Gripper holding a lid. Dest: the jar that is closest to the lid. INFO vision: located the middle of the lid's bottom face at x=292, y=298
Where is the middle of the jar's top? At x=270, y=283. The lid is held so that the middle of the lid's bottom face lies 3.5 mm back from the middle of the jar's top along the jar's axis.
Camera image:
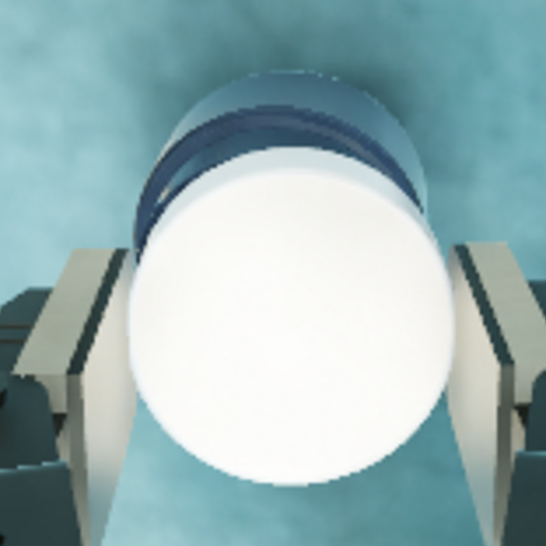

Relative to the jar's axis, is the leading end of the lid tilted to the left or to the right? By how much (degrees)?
Left, 4°
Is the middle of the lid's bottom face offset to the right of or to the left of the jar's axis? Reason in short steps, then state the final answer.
Leading end at x=292, y=298, jar at x=270, y=283
Gap along the axis ≈ 3.5 mm
Pushed straight on, it lands at x=295, y=286
Its miss has a component of 24.5 px to the right
Scale that way ≈ 7.58 px/mm
Offset = 24.5 / 7.58 = 3.2 mm
Final answer: Right
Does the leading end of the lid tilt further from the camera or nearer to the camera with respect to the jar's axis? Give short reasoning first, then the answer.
If it were straight, the lid would be seen about 27° from end-on
It's seen about 19° from end-on
Its rear end leans 27 - 19 = 8° nearer to the camera, so its leading end points further from the camera
Final answer: Further
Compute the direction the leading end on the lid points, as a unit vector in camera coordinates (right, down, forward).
[-0.05, -0.18, 0.98]
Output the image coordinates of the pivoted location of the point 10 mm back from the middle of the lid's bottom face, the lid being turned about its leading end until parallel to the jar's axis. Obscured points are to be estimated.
x=284, y=335
